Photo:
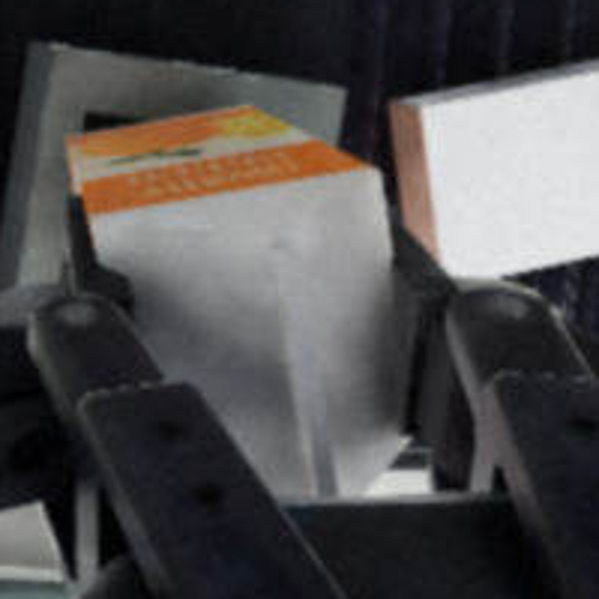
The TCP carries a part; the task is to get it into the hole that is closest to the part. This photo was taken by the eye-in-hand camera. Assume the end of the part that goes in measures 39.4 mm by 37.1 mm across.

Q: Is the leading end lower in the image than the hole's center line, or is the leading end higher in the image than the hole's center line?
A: Higher
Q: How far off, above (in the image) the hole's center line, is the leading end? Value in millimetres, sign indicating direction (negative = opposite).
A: 2.4
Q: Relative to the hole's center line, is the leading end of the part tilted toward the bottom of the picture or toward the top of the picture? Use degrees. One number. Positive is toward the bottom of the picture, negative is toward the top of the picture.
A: 0
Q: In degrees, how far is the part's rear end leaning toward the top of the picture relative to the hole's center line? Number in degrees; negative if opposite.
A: 0
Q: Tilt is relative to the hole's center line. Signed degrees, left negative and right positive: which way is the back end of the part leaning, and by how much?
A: -8°
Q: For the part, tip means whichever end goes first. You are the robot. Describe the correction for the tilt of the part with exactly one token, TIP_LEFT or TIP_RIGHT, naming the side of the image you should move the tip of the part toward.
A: TIP_LEFT
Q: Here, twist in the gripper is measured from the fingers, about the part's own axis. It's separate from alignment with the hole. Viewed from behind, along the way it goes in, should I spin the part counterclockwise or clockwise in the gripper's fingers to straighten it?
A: clockwise
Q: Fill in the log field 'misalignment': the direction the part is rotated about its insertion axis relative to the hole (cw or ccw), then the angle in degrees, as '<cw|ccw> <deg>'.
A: ccw 19
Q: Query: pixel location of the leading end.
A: (171, 206)
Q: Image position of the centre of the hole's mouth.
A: (161, 209)
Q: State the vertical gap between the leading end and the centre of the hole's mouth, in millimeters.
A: 8.3 mm
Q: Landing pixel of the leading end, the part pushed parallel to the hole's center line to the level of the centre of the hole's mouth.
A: (160, 198)
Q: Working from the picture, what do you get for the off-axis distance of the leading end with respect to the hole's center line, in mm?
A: 2.5 mm
